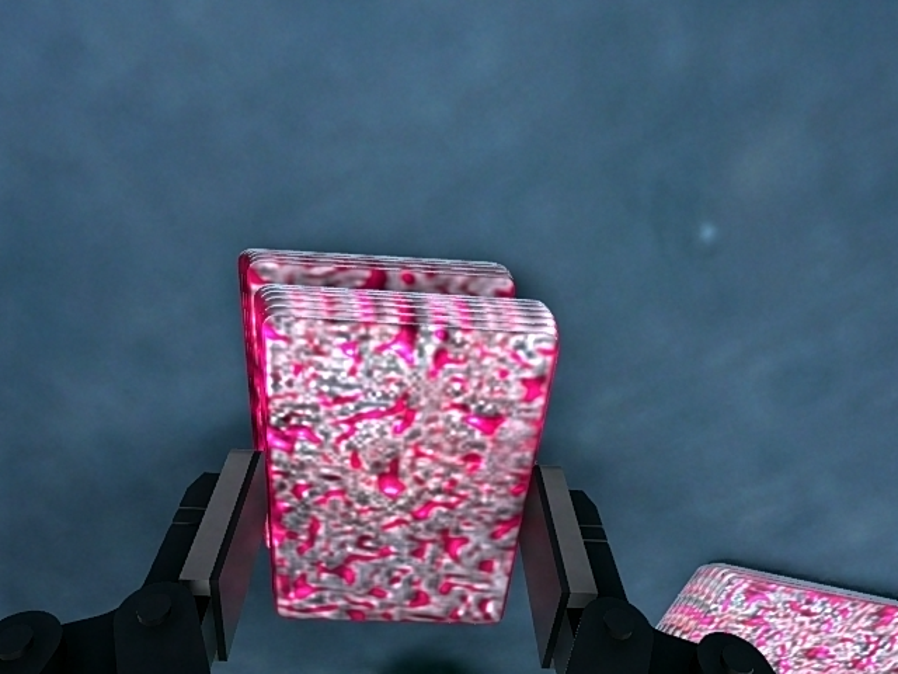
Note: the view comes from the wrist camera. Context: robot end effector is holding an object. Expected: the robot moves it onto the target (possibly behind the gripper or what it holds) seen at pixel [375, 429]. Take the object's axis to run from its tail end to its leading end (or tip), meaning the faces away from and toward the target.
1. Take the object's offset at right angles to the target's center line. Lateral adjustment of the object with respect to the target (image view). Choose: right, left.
Left
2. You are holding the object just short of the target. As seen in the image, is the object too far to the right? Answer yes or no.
Yes
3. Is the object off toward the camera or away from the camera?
toward the camera
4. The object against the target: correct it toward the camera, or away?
away
